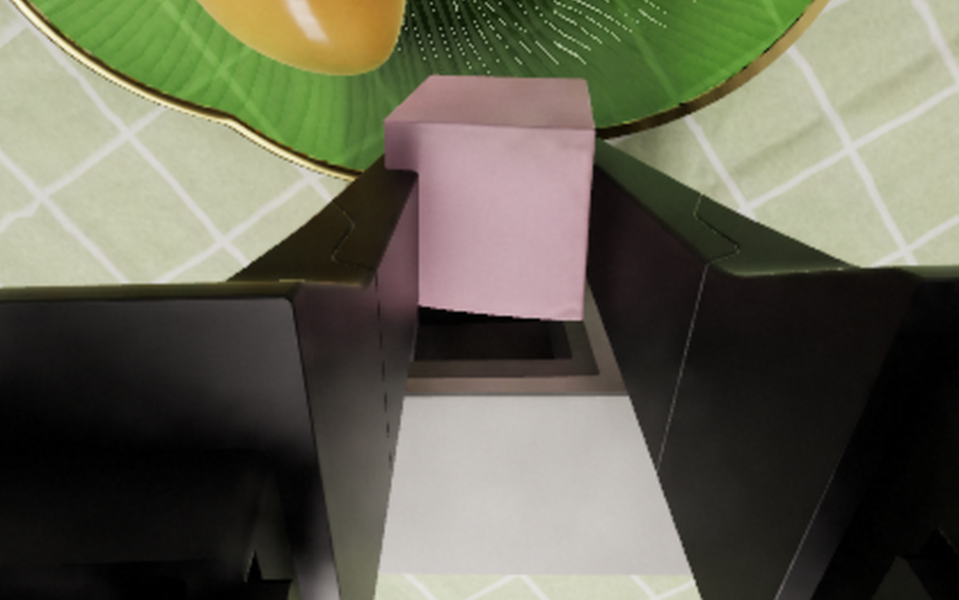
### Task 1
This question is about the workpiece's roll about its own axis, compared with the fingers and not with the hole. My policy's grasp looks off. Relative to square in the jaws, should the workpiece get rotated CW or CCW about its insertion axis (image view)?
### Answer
CCW

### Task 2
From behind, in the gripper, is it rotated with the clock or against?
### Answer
with

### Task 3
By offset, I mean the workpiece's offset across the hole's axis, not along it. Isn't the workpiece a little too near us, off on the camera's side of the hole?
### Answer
Yes

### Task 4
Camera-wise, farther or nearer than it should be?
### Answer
Nearer

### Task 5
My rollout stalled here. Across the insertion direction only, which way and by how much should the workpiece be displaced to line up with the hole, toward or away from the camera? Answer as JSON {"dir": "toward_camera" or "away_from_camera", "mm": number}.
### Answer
{"dir": "away_from_camera", "mm": 11.8}

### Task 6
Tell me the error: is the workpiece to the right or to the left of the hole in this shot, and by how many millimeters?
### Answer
To the right, 2.9 millimeters

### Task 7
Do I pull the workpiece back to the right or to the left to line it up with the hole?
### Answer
left

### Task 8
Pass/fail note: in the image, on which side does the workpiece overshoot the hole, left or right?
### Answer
Right

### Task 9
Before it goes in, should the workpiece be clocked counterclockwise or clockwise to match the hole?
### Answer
counterclockwise

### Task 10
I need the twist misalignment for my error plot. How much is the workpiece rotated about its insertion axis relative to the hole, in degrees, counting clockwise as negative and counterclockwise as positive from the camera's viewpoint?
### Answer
-11°
